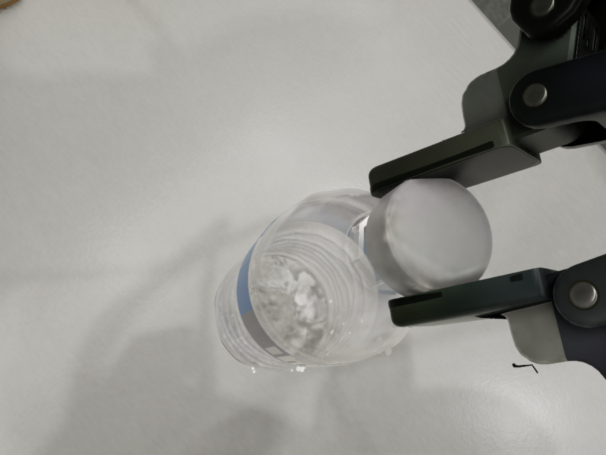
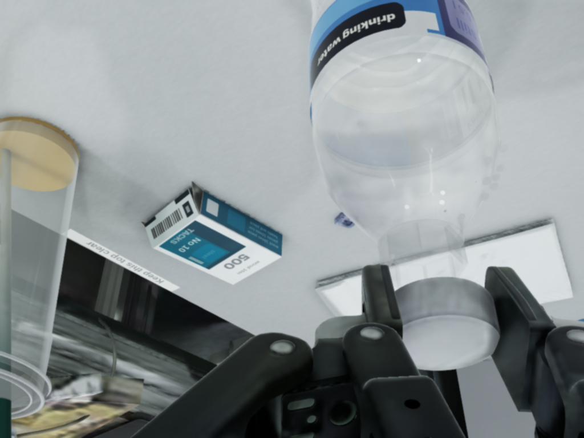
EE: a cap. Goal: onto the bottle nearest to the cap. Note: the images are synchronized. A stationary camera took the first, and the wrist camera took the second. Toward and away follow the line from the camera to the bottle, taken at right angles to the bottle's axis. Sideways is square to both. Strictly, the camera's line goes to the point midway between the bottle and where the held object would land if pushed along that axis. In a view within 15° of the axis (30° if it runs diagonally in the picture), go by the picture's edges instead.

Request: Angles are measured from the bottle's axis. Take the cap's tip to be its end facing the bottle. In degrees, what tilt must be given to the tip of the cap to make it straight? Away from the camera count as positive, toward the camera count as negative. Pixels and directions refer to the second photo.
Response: -5.1°
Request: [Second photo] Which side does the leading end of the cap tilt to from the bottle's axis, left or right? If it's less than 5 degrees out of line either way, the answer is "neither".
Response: neither
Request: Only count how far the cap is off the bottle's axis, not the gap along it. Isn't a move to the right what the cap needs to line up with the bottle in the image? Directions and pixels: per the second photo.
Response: No
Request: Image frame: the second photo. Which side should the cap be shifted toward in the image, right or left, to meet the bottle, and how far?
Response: Left, 2.0 mm
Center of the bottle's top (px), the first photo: (397, 245)
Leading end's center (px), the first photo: (416, 243)
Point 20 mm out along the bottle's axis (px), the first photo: (430, 228)
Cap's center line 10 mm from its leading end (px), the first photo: (436, 233)
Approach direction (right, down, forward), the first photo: [-0.24, 0.24, 0.94]
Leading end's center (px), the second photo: (437, 306)
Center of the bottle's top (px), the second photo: (424, 269)
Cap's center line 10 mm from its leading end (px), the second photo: (441, 339)
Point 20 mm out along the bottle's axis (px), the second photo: (433, 334)
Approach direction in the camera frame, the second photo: [0.00, -0.81, 0.59]
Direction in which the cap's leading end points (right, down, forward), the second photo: [0.04, -0.75, 0.65]
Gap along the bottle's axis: 11.6 mm
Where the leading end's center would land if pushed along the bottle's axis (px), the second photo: (431, 270)
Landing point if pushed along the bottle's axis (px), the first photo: (398, 252)
